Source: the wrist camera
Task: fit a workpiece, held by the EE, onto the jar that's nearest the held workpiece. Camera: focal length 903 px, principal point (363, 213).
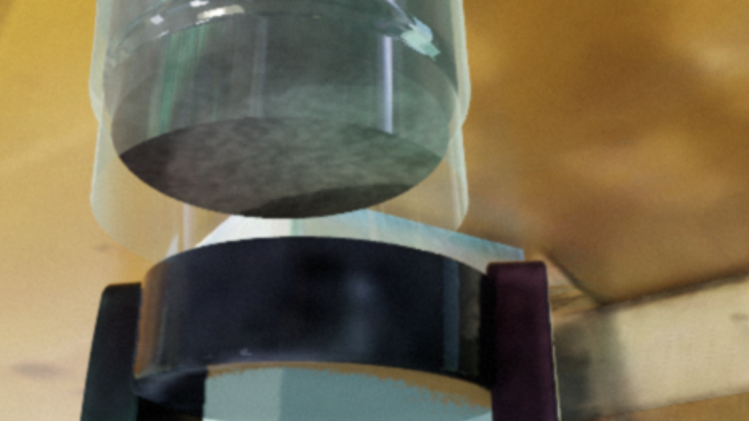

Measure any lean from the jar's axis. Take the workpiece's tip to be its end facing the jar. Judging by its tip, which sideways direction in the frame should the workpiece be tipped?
Left
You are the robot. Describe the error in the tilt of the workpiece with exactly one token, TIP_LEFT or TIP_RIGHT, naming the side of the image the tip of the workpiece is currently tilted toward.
TIP_RIGHT
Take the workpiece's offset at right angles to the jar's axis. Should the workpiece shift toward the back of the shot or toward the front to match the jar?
Toward the front
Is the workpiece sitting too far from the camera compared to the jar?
Yes
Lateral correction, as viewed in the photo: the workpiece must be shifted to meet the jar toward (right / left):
Left
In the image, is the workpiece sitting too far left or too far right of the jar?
Right
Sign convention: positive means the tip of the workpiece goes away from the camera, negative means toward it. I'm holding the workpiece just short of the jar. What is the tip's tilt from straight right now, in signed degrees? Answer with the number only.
-3.8
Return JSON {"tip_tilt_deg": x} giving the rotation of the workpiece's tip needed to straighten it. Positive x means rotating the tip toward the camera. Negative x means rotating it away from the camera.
{"tip_tilt_deg": -3.8}
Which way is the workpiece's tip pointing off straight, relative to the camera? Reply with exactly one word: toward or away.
toward
